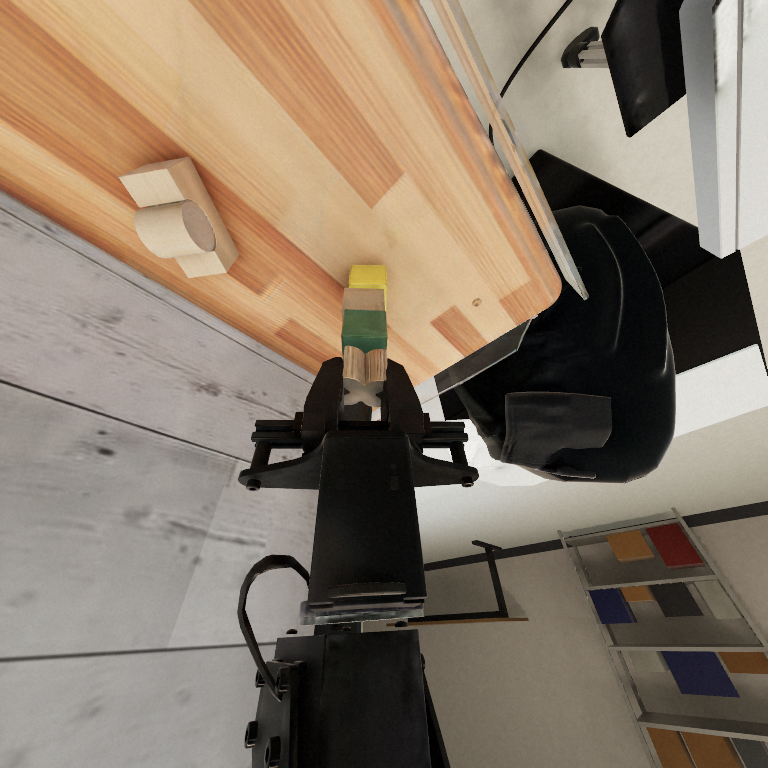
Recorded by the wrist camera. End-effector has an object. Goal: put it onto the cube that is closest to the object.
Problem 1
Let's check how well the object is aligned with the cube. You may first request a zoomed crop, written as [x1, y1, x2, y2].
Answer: [320, 270, 450, 400]
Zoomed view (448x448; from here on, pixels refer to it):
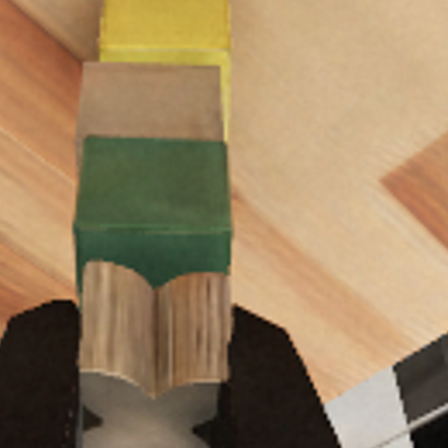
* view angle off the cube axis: 43°
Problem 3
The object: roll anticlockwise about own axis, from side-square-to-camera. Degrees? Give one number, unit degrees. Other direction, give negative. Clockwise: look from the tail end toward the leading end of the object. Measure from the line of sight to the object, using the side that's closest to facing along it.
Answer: -5
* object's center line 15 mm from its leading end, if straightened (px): (148, 380)
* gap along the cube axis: 13.2 mm
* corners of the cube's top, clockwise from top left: (71, 225), (234, 230), (224, 344), (79, 341)
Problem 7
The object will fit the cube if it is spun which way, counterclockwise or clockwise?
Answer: counterclockwise
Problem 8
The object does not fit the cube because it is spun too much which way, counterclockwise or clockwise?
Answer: clockwise
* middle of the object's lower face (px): (150, 316)
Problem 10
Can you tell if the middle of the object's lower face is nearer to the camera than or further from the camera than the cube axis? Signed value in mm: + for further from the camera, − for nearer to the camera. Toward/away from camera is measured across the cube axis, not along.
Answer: -5.6
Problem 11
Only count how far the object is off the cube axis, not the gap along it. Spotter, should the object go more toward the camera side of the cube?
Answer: No
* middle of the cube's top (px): (152, 288)
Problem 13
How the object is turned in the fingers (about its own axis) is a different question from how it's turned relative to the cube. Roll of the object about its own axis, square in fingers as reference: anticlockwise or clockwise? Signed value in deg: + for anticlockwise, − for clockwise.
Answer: -4
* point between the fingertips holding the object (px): (149, 351)
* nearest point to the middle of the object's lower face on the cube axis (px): (151, 339)
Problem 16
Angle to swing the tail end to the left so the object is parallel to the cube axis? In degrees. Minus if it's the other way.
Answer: 0
